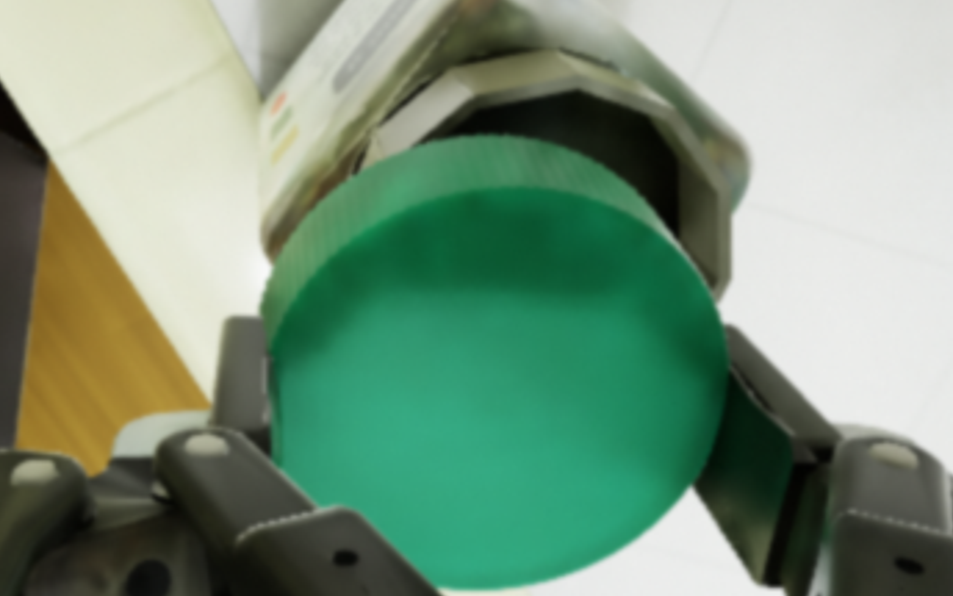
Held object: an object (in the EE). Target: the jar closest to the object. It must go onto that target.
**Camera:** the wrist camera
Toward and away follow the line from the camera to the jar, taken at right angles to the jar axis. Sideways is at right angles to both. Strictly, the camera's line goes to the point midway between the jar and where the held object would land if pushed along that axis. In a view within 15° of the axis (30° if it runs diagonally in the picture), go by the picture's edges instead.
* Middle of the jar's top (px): [542, 272]
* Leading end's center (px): [469, 343]
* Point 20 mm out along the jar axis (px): [576, 327]
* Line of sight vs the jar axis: 27°
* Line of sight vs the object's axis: 29°
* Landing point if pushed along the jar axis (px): [463, 330]
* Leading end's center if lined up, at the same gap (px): [549, 284]
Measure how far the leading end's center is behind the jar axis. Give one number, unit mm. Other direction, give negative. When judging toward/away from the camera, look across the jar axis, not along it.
3.2
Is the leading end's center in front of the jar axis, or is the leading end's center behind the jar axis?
Behind
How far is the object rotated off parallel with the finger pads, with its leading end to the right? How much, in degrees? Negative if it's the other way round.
0
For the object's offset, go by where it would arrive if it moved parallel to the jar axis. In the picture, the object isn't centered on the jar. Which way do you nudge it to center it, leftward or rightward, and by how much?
Rightward, 14.9 mm
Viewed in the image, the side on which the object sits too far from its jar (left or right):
Left
